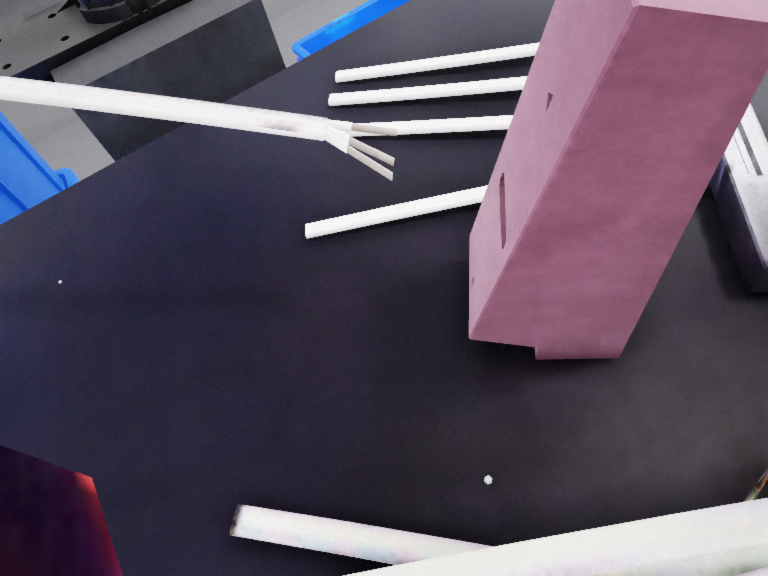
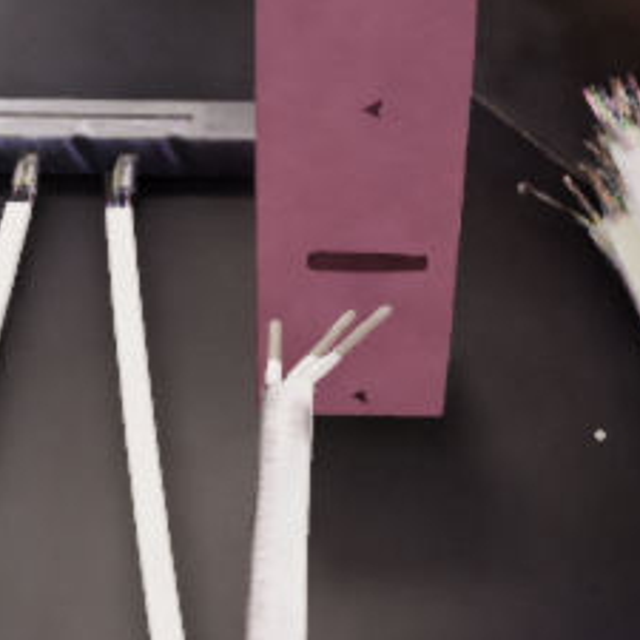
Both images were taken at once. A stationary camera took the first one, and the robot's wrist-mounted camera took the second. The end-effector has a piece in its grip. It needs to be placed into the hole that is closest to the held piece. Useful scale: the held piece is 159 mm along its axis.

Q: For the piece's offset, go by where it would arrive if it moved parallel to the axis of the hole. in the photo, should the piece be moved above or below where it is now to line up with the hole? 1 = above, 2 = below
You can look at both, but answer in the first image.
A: 2
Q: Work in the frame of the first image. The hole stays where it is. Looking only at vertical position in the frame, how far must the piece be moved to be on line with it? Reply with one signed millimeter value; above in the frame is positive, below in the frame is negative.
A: -11.0 mm
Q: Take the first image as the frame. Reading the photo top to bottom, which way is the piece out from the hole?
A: Toward the top
